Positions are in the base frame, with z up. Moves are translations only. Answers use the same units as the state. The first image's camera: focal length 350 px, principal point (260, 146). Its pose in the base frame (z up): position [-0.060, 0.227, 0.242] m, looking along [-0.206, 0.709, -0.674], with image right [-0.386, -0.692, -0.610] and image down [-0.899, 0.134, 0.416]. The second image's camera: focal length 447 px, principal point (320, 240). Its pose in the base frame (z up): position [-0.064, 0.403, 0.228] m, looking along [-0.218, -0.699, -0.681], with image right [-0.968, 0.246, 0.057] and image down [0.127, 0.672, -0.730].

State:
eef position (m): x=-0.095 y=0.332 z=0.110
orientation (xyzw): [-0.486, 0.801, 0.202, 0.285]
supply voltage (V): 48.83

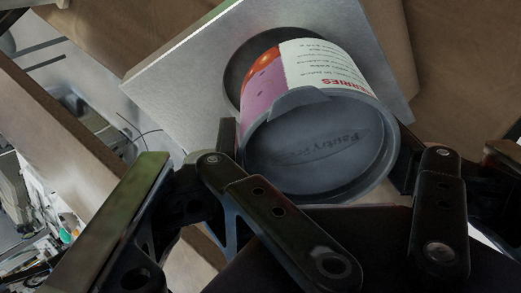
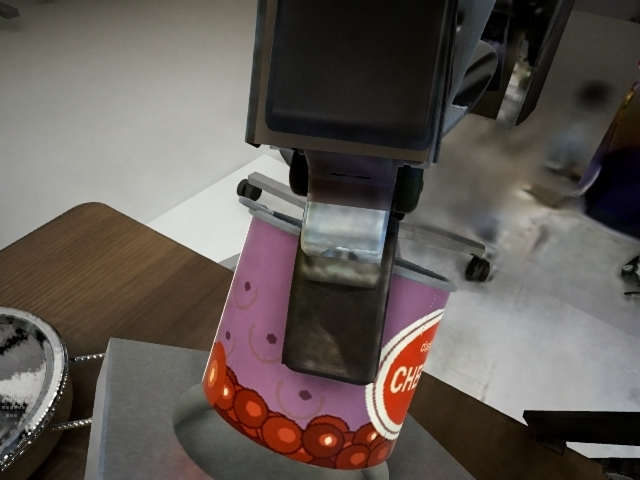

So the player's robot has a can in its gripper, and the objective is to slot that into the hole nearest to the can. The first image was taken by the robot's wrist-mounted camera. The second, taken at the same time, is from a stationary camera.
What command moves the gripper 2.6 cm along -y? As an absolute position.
x=-0.095 y=0.306 z=0.110
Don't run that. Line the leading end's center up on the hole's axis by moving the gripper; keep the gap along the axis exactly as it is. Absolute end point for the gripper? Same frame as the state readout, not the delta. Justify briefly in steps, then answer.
Now at x=-0.095 y=0.332 z=0.110
Move by x=0.003 y=0.005 z=0.005
x: -0.095 + 0.003 = -0.092
y: 0.332 + 0.005 = 0.337
z: 0.110 + 0.005 = 0.115
Answer: x=-0.092 y=0.337 z=0.115
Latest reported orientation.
[-0.486, 0.801, 0.202, 0.285]
